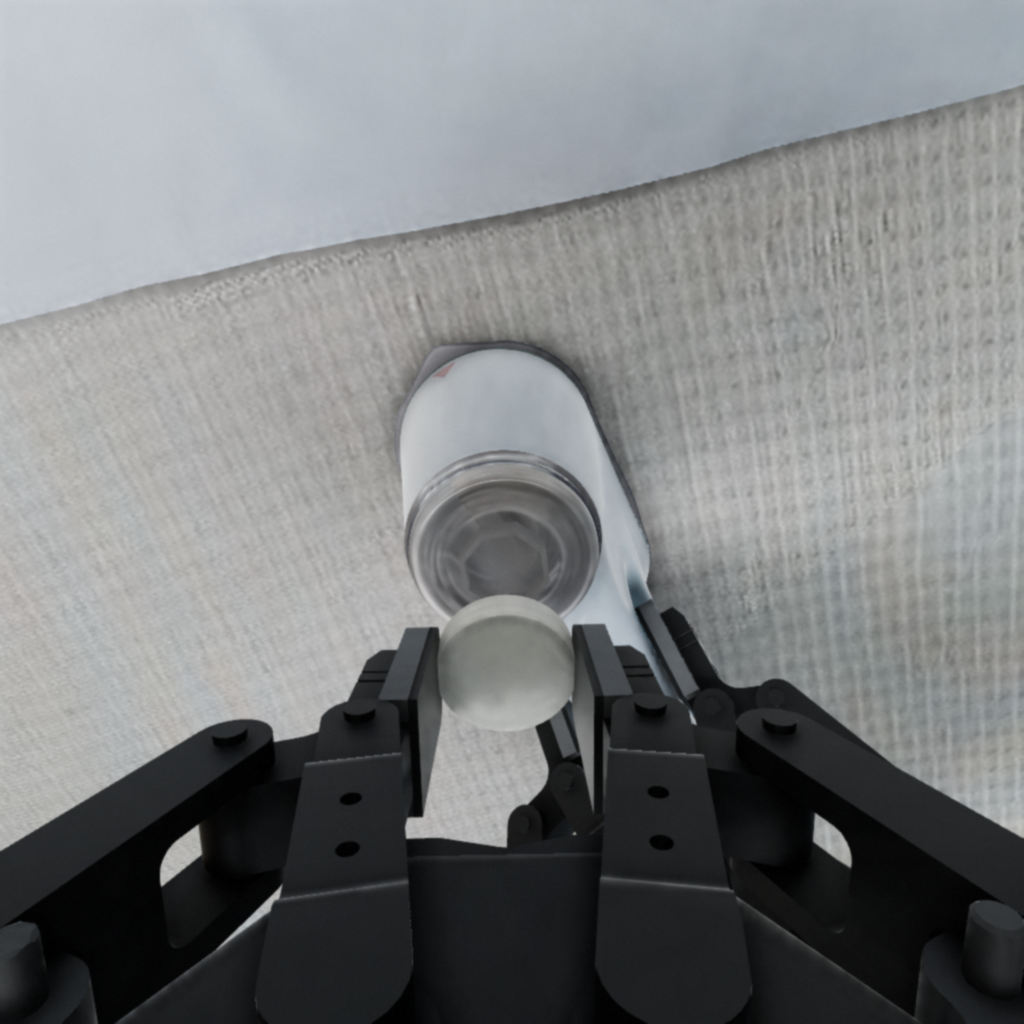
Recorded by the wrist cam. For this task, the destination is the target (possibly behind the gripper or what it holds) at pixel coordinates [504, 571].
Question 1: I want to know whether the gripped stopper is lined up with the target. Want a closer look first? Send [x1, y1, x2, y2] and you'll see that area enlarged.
[350, 470, 660, 780]
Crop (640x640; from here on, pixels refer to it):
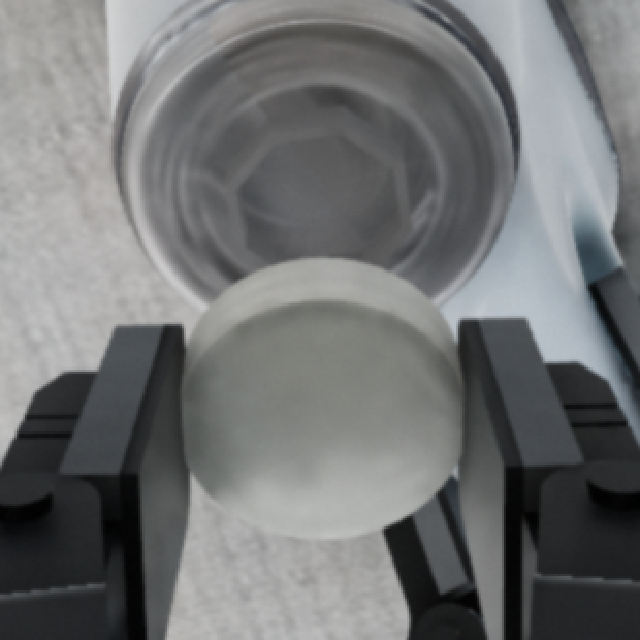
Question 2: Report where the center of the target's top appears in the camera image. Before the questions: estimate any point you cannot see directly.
(319, 210)
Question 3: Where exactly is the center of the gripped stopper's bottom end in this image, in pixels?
(322, 379)
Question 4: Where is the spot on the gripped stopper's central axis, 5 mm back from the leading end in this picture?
(322, 407)
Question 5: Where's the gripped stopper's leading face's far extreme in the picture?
(325, 493)
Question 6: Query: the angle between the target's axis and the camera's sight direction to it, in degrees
28.7 deg
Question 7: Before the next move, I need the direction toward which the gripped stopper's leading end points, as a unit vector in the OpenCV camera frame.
[-0.02, -0.40, 0.92]
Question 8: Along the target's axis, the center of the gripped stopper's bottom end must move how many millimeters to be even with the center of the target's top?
34.8 mm
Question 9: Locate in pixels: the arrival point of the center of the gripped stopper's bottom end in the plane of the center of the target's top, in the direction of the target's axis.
(317, 221)
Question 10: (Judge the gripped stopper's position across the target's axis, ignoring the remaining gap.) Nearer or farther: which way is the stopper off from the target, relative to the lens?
Farther
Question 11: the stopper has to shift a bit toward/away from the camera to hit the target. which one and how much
toward, 1.7 mm
